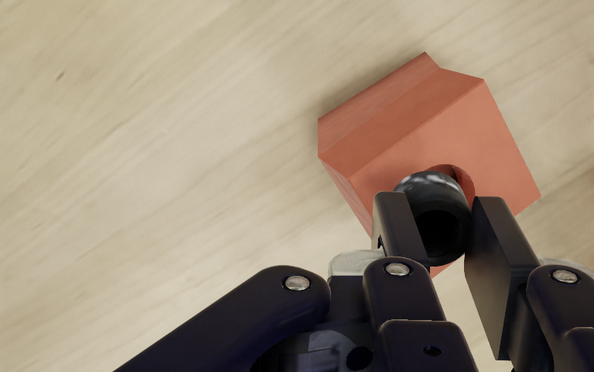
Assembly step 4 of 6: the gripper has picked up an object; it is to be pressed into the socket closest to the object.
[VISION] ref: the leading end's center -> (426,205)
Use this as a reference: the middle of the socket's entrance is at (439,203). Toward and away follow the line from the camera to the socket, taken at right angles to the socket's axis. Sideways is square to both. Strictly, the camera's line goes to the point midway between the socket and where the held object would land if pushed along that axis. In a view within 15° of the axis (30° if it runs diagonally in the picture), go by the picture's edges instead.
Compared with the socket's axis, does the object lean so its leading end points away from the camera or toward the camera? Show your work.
Leading end at (426,205)
10 mm back along its center line: (431,222)
If it were straight, that would be at (444,217)
The difference has a component of 7.3 px toward the camera
At about 3.31 px/mm, that's 7.3 / 3.31 = 2.2 mm
Its back end leans asin(2.2 / 10) = 13° that way, so its leading end points away from the camera
Answer: Away
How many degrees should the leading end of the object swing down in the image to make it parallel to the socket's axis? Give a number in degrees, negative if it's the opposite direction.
+16
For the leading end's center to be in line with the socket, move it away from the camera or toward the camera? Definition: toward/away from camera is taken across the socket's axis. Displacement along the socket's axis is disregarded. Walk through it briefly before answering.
Leading end at (426,205), socket at (439,203)
Gap along the axis ≈ 13.4 mm
Pushed straight in, it lands at (404,191)
Its miss has a component of 35.4 px toward the camera
Scale that way ≈ 2.97 px/mm
Offset = 35.4 / 2.97 = 11.9 mm
Answer: Away
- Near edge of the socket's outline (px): (409,183)
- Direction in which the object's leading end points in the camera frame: [0.05, -0.39, 0.92]
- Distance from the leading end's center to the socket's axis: 12.2 mm
